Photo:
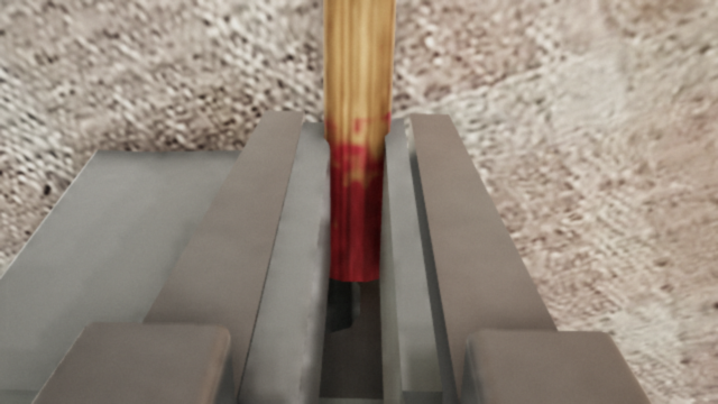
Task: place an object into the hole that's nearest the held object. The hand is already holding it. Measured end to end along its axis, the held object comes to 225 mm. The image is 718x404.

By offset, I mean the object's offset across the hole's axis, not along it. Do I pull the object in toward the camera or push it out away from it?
Pull it in toward the camera, 1.6 mm.
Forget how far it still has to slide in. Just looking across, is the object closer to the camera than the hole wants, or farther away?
farther away
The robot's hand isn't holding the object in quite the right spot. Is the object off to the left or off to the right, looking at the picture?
It's off to the right.
